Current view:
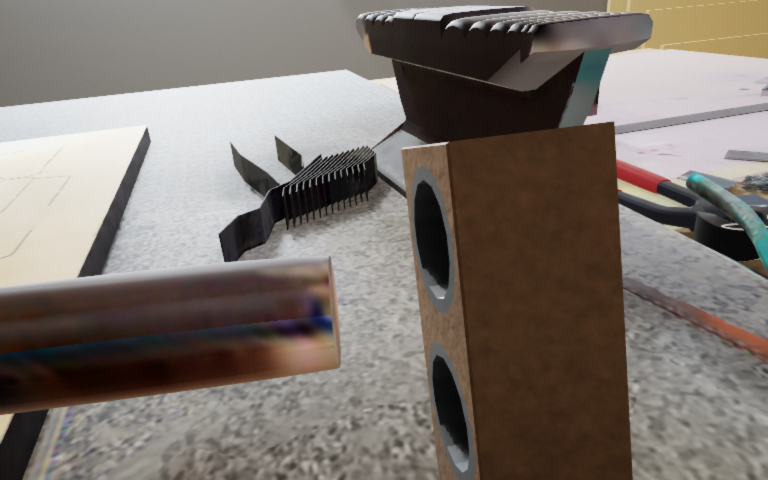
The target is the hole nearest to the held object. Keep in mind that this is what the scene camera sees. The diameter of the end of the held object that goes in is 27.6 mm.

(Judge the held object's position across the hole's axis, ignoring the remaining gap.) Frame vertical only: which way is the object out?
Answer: Toward the bottom
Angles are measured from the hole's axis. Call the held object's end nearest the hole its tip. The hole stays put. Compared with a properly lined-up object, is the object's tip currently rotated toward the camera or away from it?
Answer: The tip is rotated 6° toward the camera.
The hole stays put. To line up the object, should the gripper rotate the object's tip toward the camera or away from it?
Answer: Rotate the tip 6° away from the camera.
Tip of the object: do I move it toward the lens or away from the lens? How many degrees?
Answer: Away from the lens, 6°
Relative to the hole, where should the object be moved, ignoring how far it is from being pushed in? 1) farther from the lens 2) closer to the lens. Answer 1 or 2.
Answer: 1
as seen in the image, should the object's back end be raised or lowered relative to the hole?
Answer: it should be lowered.
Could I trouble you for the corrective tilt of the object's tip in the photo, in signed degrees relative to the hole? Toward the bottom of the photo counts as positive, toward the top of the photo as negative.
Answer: -3°
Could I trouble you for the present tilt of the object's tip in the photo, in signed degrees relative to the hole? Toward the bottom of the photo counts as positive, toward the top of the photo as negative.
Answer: +3°
